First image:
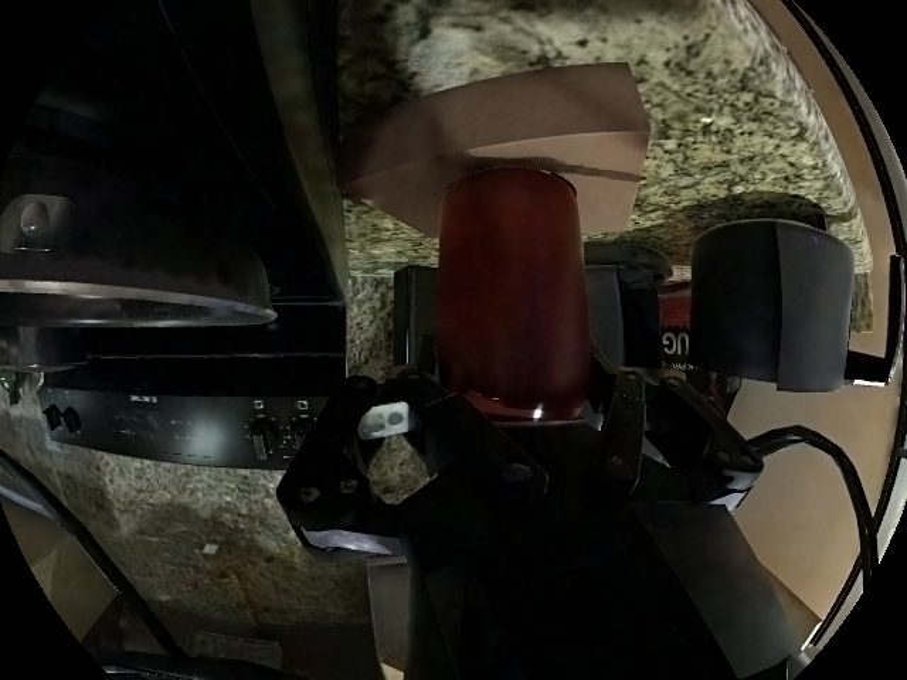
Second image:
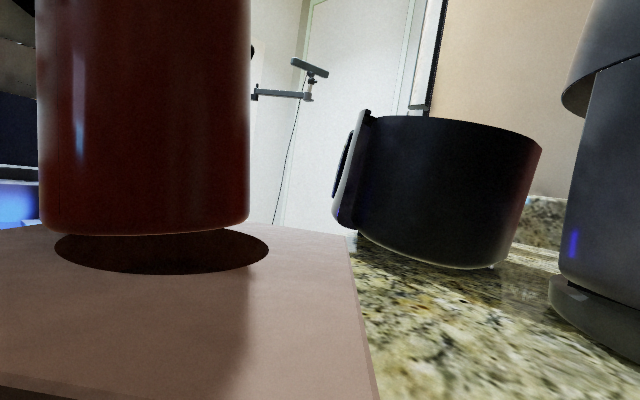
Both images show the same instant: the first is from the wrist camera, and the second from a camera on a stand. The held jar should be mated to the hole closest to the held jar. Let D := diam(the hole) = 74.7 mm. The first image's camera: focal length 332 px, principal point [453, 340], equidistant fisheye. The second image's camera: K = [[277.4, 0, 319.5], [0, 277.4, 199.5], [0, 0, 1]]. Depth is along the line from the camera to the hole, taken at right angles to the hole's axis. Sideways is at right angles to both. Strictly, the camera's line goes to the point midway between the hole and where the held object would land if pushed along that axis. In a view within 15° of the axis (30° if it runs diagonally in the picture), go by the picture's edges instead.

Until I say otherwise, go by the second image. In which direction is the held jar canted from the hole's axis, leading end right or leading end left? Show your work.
Leading end at [161, 223]
50 mm back along its center line: [160, 103]
If it were straight, that would be at [174, 103]
The difference has a component of 14.1 px left
At about 2.84 px/mm, that's 14.1 / 2.84 = 5.0 mm
Its tail end leans asin(5.0 / 50) = 6° that way, so its leading end points right
So: Right

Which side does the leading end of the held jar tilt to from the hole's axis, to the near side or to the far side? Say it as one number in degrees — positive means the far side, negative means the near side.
-6

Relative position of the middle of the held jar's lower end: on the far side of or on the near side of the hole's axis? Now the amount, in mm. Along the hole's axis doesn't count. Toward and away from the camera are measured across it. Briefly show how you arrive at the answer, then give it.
The second image: leading end at [161, 223], hole at [178, 241]
The first image: leading end at [508, 203], hole at [510, 199]
Let g be the gap along the axis, d the offset away from the second image's camera, and s the offset to the right in the second image
s ≈ -6.9 mm
In the second image it looks 7.2 mm out along the axis: 0.97 g + 0.26 d + 0.01 s = 7.2
In the first image it looks -0.9 mm across the axis (right is positive): 0.73 d + 0.68 s = -0.9
Solving: g = 6.1 mm, d = 5.2 mm
So: 5.2 mm to the far side
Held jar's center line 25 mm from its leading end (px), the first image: [510, 245]
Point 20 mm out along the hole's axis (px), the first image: [511, 232]
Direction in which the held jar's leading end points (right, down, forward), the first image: [0.02, -0.99, 0.14]
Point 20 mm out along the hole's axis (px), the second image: [183, 194]
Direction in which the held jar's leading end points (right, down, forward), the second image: [-0.01, 1.00, 0.03]
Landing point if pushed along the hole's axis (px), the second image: [160, 238]
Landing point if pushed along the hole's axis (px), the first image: [508, 193]

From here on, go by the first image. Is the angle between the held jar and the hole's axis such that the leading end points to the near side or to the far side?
Far side
